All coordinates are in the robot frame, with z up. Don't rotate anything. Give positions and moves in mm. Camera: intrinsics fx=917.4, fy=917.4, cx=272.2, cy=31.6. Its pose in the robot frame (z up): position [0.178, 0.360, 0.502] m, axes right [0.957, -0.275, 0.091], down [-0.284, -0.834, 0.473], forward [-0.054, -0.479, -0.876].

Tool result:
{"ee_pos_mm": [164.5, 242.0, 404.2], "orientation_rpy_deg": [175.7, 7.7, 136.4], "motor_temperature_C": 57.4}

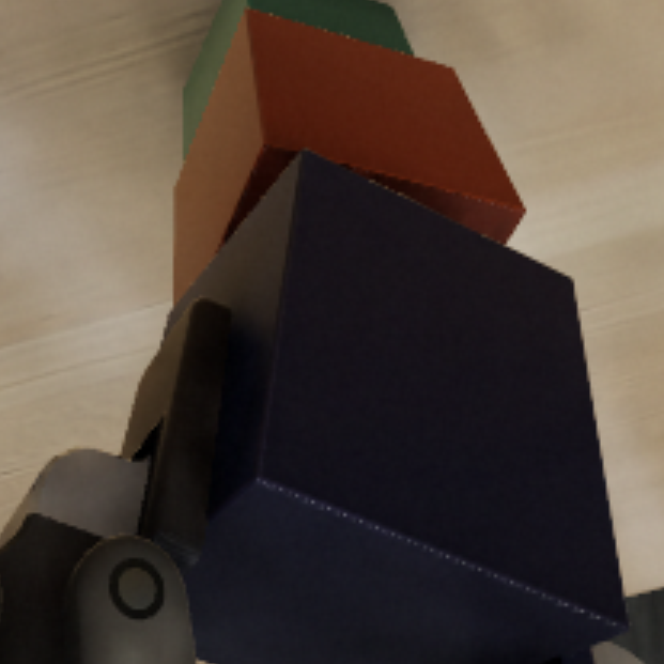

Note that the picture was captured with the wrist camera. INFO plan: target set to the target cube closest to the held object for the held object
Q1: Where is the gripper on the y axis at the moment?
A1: 242.0 mm
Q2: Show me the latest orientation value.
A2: [175.7, 7.7, 136.4]
